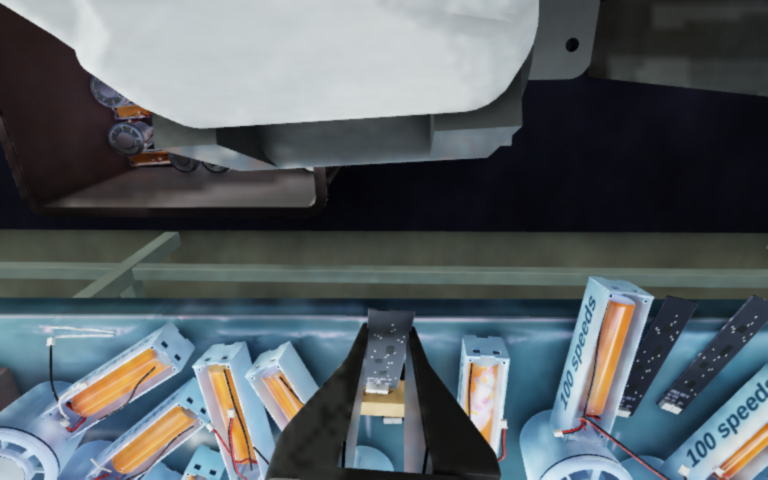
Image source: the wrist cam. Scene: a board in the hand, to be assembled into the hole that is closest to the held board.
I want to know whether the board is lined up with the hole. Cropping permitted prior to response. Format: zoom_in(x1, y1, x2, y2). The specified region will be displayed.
zoom_in(350, 350, 450, 450)
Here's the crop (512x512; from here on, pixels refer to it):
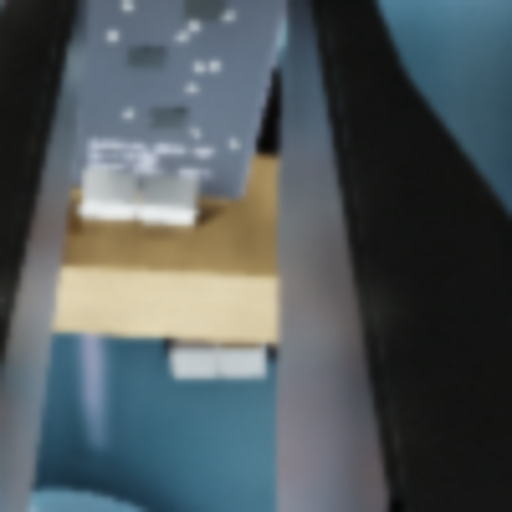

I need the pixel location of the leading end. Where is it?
(156, 204)

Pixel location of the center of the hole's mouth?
(144, 215)

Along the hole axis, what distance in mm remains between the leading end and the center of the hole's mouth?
13.0 mm

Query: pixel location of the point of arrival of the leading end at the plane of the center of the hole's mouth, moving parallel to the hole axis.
(159, 242)

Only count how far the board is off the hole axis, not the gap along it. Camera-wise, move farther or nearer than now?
Farther

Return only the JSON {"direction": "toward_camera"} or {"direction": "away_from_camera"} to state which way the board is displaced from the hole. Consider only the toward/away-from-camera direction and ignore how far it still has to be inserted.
{"direction": "toward_camera"}

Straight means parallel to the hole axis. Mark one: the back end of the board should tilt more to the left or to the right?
left

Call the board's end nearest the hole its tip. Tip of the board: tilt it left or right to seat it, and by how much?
Right by 4°
